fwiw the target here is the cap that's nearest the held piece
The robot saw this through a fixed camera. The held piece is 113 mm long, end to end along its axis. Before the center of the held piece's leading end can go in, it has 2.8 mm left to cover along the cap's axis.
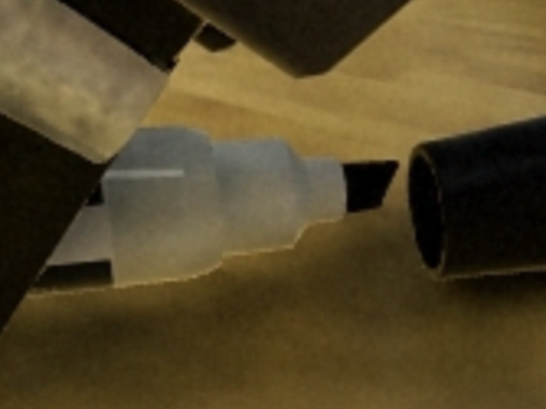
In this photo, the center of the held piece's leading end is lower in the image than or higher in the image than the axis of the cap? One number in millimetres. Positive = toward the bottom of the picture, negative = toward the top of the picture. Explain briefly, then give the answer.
Leading end at (398, 175), cap at (425, 212)
Gap along the axis ≈ 2.8 mm
Pushed straight in, it lands at (422, 171)
Its miss has a component of 41.3 px toward the top of the picture
Scale that way ≈ 9.0 px/mm
Offset = 41.3 / 9.0 = 4.6 mm
Final answer: -4.6

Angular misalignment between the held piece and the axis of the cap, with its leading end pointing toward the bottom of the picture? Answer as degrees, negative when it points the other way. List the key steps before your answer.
Leading end at (398, 175)
30 mm back along its center line: (124, 199)
If it were straight, that would be at (127, 217)
The difference has a component of 18.2 px toward the top of the picture
At about 9.48 px/mm, that's 18.2 / 9.48 = 1.9 mm
Its rear end leans asin(1.9 / 30) = 4° that way, so its leading end points toward the bottom of the picture
Final answer: 4

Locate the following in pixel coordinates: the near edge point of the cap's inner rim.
(441, 211)

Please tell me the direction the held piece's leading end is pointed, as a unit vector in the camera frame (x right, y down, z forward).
[0.98, -0.11, 0.17]

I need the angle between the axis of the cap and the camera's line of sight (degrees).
75 degrees

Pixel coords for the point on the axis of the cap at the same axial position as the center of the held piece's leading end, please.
(401, 216)
